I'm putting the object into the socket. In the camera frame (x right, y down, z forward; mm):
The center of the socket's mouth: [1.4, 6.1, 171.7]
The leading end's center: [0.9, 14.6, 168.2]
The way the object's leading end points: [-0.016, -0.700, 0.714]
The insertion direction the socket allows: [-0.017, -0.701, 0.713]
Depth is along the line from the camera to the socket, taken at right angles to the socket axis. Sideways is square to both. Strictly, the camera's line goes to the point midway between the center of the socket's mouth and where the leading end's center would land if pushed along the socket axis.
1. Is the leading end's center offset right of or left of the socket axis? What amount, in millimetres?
left, 0.8 mm

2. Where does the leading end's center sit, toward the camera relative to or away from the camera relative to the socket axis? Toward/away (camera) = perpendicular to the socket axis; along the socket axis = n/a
away

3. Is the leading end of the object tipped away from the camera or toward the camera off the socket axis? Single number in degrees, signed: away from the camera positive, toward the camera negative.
0.1
